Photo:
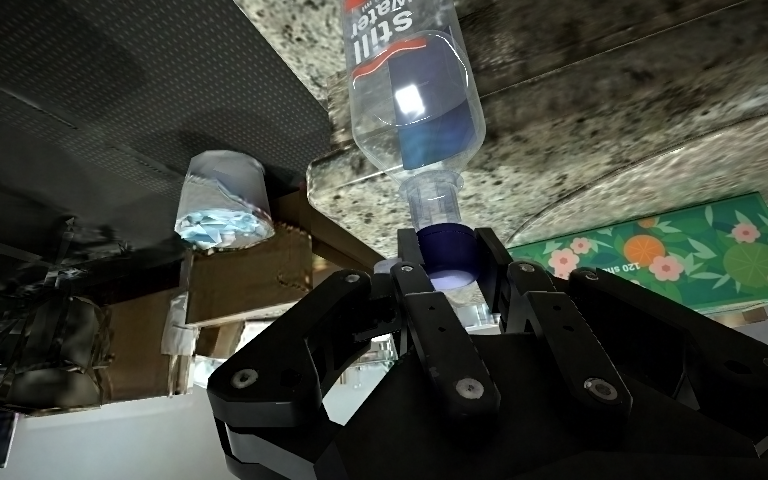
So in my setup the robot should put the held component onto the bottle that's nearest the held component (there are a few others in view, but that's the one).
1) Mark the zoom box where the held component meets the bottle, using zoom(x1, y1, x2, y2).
zoom(380, 180, 510, 310)
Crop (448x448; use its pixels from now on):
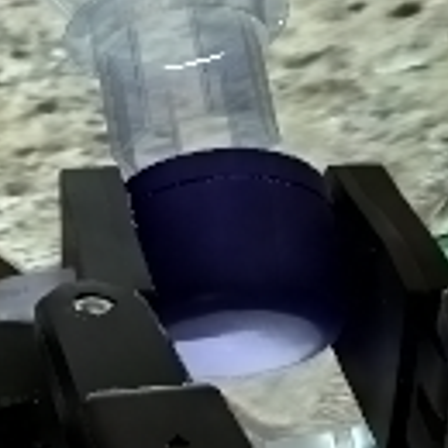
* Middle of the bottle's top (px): (196, 149)
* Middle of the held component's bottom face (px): (218, 202)
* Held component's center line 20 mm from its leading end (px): (232, 341)
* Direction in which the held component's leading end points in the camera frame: [-0.01, -0.88, 0.48]
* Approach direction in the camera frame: [-0.11, -0.92, 0.38]
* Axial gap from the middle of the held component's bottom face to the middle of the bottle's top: 9 mm
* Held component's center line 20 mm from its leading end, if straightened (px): (245, 346)
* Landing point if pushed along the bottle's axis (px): (207, 139)
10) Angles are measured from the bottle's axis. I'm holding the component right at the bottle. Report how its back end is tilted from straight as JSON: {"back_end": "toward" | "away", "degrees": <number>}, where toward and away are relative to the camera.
{"back_end": "toward", "degrees": 7}
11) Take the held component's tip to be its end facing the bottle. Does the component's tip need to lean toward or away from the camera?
It needs to lean toward the camera.
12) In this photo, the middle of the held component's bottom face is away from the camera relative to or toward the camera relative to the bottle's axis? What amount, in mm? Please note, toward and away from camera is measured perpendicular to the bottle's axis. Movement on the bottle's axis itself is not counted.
Toward, 3 mm
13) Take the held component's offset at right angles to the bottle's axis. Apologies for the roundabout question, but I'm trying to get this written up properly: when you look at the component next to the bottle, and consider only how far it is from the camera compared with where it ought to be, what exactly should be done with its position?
Move it farther from the camera
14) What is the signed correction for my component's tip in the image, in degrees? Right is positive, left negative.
-4°
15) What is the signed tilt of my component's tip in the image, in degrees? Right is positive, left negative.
4°
